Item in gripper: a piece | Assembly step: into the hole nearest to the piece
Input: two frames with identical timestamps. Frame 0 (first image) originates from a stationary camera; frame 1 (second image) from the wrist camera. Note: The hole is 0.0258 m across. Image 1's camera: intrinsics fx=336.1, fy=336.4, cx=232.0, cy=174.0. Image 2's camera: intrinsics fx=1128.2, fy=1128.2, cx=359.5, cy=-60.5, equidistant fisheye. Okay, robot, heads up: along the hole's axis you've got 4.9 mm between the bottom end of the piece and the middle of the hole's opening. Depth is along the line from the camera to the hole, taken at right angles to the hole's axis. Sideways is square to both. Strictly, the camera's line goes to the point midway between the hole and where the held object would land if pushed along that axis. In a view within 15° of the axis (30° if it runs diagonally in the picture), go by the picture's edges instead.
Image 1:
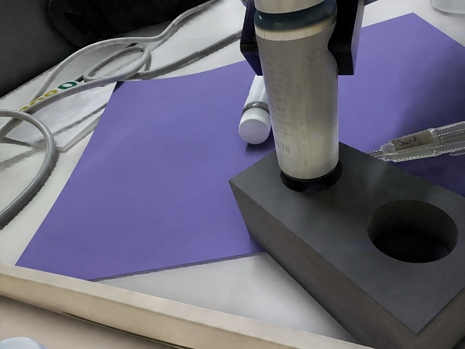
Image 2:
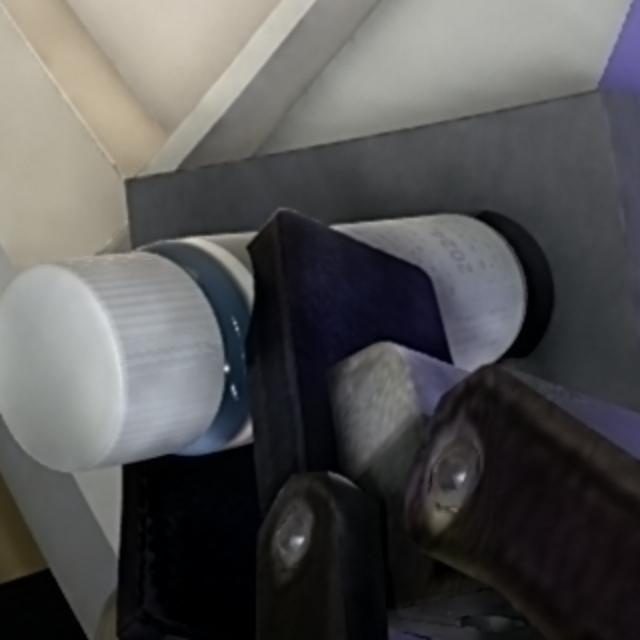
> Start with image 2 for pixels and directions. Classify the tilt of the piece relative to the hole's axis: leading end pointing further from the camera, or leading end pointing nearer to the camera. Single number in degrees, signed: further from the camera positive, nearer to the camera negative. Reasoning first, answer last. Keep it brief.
If it were straight, the piece would be seen about 25° from end-on
It's seen about 31° from end-on
Its back end leans 31 - 25 = 6° further from the camera, so its leading end points nearer to the camera
=> -6
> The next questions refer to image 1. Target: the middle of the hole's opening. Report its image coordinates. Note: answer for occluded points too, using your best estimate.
[310, 171]
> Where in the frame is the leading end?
[308, 162]
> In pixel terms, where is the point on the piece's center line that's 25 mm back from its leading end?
[303, 112]
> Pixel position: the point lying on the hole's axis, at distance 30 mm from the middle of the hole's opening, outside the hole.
[299, 109]
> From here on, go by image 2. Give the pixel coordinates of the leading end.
[460, 292]
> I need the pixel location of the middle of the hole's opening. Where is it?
[474, 292]
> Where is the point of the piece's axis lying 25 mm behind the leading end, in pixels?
[364, 312]
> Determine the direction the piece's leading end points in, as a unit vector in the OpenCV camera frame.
[0.57, 0.15, 0.80]
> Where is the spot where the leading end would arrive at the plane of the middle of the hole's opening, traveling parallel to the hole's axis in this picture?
[473, 288]
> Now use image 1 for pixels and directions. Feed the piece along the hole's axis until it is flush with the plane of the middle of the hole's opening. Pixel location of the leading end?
[309, 171]
